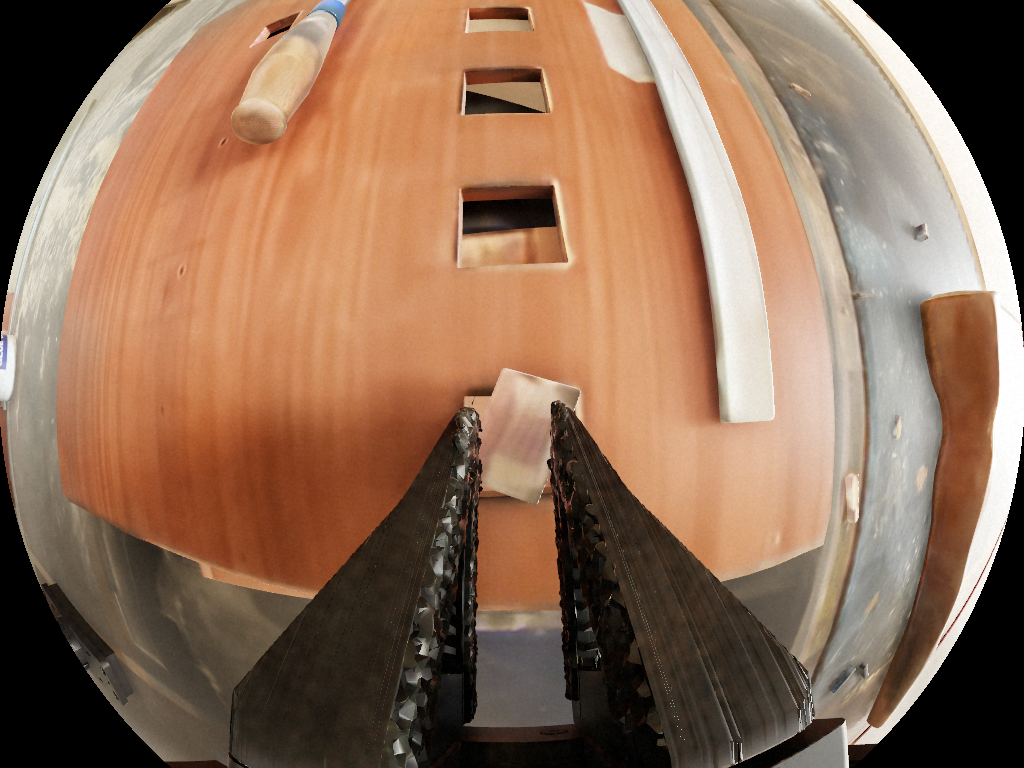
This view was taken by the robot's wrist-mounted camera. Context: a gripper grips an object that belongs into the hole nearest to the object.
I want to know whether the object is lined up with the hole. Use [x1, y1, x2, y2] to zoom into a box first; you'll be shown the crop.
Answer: [350, 310, 620, 580]
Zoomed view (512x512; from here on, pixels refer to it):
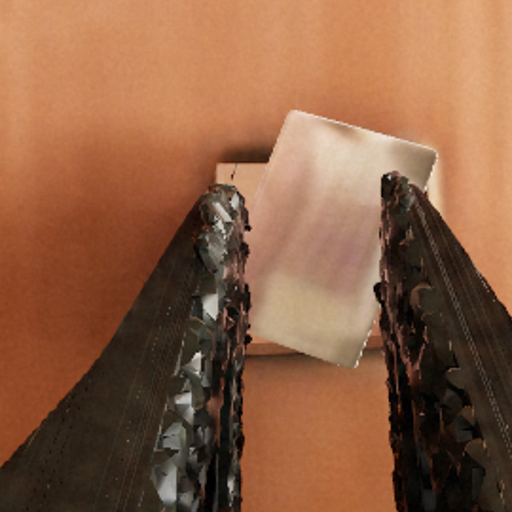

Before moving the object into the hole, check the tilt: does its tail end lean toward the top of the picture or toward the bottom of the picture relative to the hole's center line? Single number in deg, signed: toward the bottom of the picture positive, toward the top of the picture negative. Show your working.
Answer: Leading end at [320, 231]
10 mm back along its center line: [321, 246]
If it were straight, that would be at [322, 236]
The difference has a component of 9.7 px toward the bottom of the picture
At about 7.61 px/mm, that's 9.7 / 7.61 = 1.3 mm
Its tail end leans asin(1.3 / 10) = 7° that way, so its leading end points toward the top of the picture
Answer: 7

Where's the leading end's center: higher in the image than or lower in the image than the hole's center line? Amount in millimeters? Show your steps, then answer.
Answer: Leading end at [320, 231], hole at [321, 256]
Gap along the axis ≈ 6.8 mm
Pushed straight in, it lands at [319, 227]
Its miss has a component of 28.7 px toward the top of the picture
Scale that way ≈ 6.39 px/mm
Offset = 28.7 / 6.39 = 4.5 mm
Answer: 4.5 mm higher
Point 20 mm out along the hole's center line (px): [326, 273]
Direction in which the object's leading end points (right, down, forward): [0.01, -0.06, 1.00]
